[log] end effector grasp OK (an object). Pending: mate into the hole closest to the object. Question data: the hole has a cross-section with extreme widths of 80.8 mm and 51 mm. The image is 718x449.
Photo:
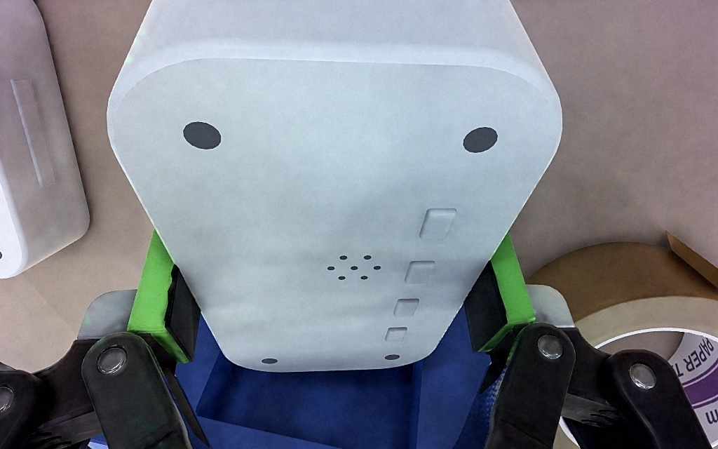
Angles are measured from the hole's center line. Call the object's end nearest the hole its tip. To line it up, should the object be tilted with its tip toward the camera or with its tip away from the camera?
Tilt it 5.7° with its tip toward the camera.

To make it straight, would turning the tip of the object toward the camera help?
Yes

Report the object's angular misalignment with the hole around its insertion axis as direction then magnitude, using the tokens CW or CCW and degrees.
CCW 13.7

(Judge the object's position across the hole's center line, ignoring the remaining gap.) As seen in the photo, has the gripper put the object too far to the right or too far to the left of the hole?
It has put it too far to the right.

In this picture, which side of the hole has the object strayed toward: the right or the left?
It has strayed toward the right.

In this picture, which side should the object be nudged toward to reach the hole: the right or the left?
It should be nudged toward the left.

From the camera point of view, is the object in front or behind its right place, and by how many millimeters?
Behind, 21 mm

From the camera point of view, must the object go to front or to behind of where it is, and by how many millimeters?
To front, 21 mm
